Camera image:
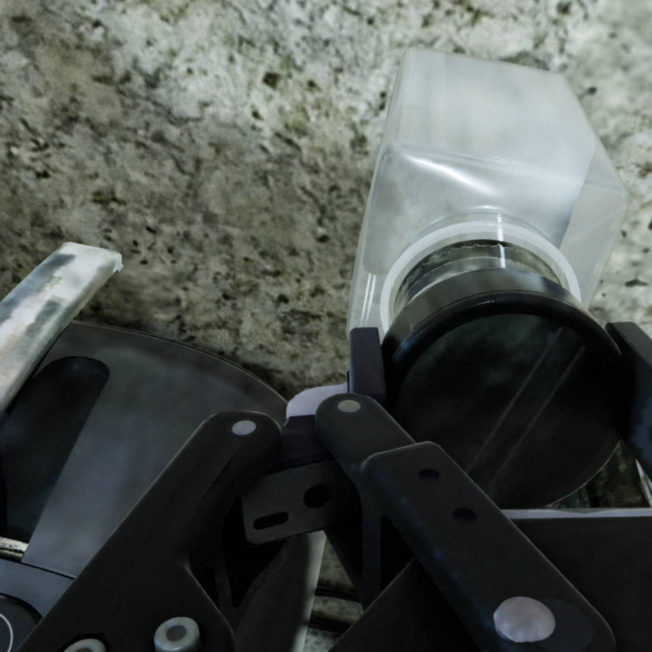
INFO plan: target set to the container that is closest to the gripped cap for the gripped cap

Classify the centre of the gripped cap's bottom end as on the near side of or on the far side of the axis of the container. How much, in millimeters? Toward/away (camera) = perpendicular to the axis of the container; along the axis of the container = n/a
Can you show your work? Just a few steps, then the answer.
Leading end at (488, 375), container at (480, 344)
Gap along the axis ≈ 16.6 mm
Pushed straight on, it lands at (484, 335)
Its miss has a component of 8.5 px to the near side
Scale that way ≈ 3.1 px/mm
Offset = 8.5 / 3.1 = 2.7 mm
=> 2.7 mm to the near side
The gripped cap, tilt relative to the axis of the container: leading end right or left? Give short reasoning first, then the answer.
Leading end at (488, 375)
10 mm back along its center line: (495, 394)
If it were straight, that would be at (490, 401)
The difference has a component of 6.3 px right
At about 4.45 px/mm, that's 6.3 / 4.45 = 1.4 mm
Its tail end leans asin(1.4 / 10) = 8° that way, so its leading end points left
=> left
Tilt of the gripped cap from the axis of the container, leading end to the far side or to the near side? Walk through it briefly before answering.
If it were straight, the gripped cap would be seen about 38° from end-on
It's seen about 28° from end-on
Its tail end leans 38 - 28 = 10° to the near side, so its leading end points to the far side
=> far side
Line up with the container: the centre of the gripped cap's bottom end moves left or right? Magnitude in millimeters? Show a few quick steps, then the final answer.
Leading end at (488, 375), container at (480, 344)
Gap along the axis ≈ 16.6 mm
Pushed straight on, it lands at (484, 335)
Its miss has a component of 5.0 px right
Scale that way ≈ 3.87 px/mm
Offset = 5.0 / 3.87 = 1.3 mm
=> 1.3 mm left
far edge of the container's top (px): (486, 414)
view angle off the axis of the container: 36°
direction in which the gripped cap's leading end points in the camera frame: [0.02, -0.38, 0.92]
